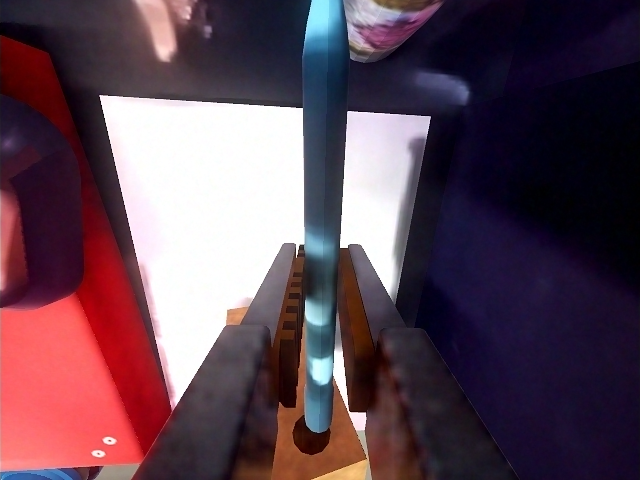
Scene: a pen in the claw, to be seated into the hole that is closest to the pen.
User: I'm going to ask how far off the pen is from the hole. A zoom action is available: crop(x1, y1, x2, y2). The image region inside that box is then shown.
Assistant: crop(240, 300, 420, 480)
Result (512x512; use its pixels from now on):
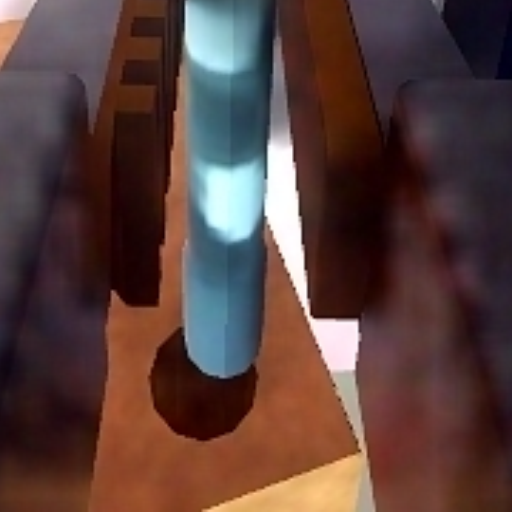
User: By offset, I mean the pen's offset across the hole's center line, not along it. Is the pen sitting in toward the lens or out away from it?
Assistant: in
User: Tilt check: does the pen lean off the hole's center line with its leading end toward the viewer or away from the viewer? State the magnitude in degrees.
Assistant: 3 degrees away
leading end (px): (223, 339)
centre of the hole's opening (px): (203, 376)
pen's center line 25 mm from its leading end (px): (226, 218)
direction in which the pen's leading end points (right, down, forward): [-0.02, 0.92, 0.40]
